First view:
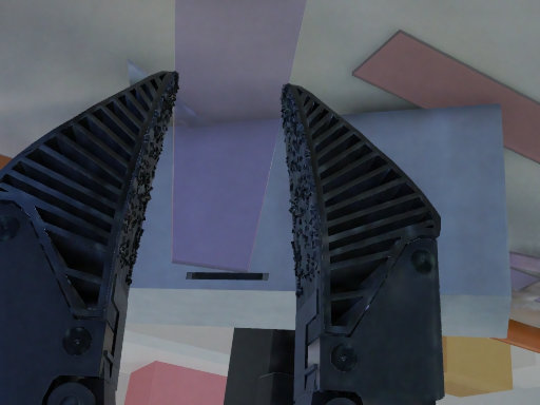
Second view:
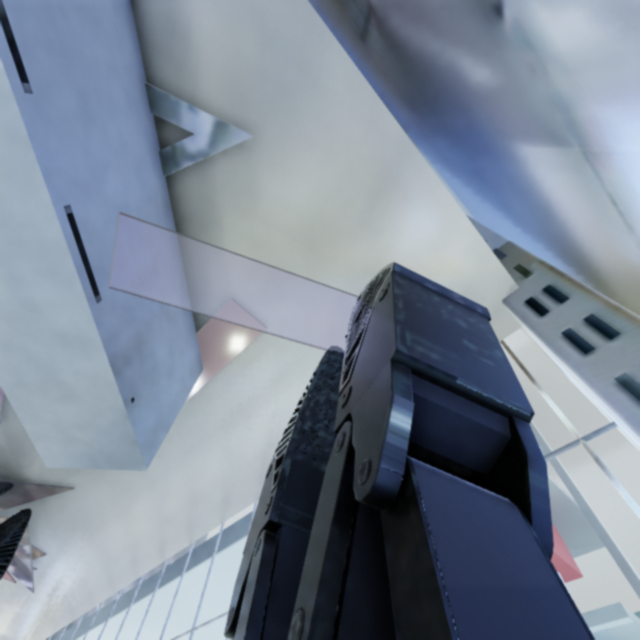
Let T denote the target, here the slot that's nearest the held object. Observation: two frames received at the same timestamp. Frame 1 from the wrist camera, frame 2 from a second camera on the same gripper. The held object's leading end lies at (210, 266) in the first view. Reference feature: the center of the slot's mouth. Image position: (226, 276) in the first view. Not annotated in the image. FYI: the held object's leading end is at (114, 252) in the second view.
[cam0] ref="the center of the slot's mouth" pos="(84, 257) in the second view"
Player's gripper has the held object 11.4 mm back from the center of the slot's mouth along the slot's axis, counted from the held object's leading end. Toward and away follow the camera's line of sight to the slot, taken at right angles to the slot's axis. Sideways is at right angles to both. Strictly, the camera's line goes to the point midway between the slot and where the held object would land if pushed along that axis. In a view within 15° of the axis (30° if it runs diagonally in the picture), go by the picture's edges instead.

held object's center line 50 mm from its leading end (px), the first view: (219, 184)
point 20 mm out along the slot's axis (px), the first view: (207, 255)
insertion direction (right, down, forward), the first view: [0.29, 0.47, 0.84]
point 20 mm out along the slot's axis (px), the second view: (142, 257)
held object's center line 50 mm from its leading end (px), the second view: (258, 298)
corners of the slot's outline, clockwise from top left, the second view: (66, 213), (72, 212), (99, 294), (95, 297)
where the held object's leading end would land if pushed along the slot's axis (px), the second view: (80, 251)
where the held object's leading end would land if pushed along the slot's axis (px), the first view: (221, 277)
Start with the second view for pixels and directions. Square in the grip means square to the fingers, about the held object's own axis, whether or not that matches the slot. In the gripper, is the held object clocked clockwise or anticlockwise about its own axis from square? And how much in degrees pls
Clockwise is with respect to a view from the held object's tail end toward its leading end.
clockwise, 4.1°
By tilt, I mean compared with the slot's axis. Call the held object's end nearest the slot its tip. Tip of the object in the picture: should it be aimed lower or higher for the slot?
lower
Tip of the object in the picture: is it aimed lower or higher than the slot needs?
higher
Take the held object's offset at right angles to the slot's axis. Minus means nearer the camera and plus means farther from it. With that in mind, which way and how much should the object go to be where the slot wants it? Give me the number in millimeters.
+1.4 mm
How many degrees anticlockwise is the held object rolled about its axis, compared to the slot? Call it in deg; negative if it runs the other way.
+3.3
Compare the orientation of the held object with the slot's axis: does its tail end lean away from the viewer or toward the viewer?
away
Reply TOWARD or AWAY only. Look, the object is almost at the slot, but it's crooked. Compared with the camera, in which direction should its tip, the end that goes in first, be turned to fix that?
AWAY
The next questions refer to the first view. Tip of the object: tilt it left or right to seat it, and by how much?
Right by 22.2°
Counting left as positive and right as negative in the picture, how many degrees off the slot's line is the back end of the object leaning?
-22.2°
